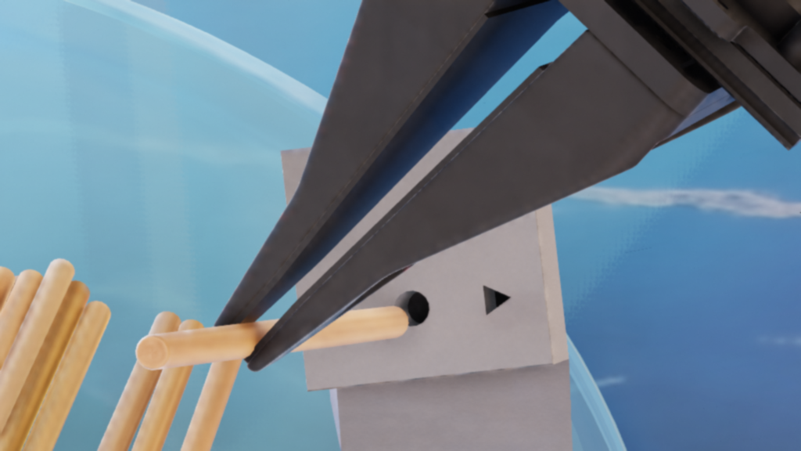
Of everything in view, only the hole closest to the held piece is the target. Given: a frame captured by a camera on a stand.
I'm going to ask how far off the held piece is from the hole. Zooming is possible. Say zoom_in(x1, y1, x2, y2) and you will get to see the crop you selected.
zoom_in(340, 270, 440, 370)
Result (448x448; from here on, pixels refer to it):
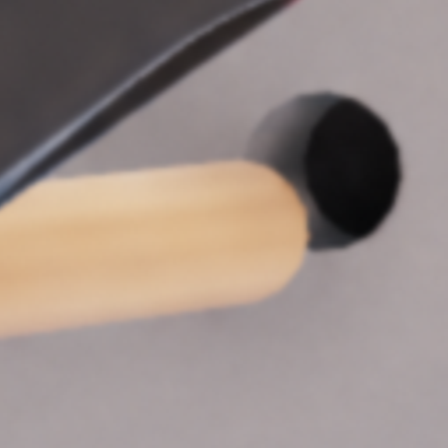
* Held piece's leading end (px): [237, 232]
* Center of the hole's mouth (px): [321, 171]
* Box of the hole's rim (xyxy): [243, 92, 400, 250]
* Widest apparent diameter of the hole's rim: 161 px
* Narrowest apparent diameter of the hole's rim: 156 px
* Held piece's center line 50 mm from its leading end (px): [91, 250]
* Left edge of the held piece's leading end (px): [164, 231]
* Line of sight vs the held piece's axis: 8°
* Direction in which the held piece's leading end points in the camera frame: [0.13, 0.01, 0.99]
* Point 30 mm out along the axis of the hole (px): [240, 180]

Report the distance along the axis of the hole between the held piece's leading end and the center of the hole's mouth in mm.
Can't tell exactly when looking along the axis: probably 0 to 36 mm. A look from the side would help.
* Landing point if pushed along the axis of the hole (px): [278, 226]
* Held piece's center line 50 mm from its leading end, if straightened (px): [88, 252]

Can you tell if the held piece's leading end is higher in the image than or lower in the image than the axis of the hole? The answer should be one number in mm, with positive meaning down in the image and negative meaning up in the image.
2.8

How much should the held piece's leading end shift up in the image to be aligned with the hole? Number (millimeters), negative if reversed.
2.8
